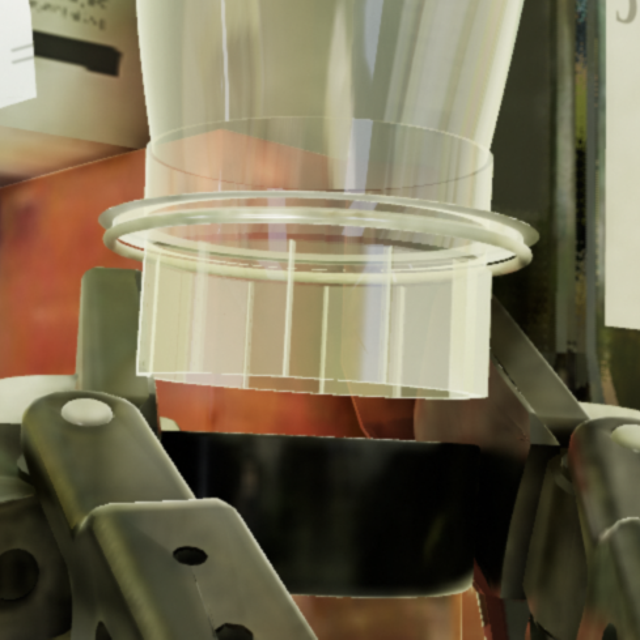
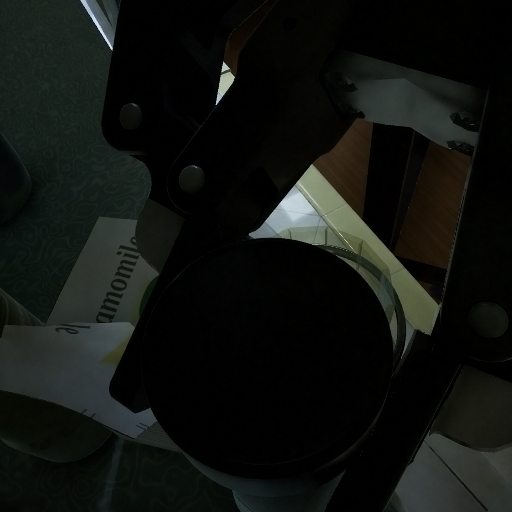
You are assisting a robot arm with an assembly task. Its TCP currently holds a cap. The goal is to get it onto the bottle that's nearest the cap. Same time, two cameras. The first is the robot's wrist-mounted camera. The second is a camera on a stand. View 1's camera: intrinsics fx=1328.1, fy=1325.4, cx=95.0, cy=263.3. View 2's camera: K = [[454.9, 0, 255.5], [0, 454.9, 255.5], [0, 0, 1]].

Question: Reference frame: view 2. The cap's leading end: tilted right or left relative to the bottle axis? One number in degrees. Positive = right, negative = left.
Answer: -1

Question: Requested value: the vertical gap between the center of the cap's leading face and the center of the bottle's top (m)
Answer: 0.005 m

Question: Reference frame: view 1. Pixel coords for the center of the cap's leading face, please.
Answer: (297, 436)

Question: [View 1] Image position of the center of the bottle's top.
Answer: (304, 386)

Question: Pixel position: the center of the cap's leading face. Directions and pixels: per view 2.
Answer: (270, 372)

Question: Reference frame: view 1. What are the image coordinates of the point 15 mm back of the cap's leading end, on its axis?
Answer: (293, 568)

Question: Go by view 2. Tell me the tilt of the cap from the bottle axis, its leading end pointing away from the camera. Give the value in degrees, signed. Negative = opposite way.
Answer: 0

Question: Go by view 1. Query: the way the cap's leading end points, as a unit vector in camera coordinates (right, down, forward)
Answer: [0.05, -0.99, 0.13]

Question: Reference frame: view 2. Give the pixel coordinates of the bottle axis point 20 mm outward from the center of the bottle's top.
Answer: (308, 235)

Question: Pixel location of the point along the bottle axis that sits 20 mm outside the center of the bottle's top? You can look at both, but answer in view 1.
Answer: (294, 589)

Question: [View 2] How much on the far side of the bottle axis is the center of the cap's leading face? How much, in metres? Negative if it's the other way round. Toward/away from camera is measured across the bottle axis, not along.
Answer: -0.019

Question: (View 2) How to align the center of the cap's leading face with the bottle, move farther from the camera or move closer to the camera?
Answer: Farther

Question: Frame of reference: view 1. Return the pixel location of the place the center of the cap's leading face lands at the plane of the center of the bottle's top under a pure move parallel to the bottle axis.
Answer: (299, 394)

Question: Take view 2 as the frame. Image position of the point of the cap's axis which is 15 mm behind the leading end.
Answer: (263, 341)

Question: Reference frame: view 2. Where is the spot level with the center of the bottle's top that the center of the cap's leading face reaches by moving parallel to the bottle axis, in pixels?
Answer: (273, 381)

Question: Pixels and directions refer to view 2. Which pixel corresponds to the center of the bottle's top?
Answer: (310, 289)

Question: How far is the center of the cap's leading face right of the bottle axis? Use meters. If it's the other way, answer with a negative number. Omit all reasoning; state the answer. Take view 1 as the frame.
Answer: 0.000

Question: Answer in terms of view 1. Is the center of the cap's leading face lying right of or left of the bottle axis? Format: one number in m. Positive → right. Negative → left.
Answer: 0.000
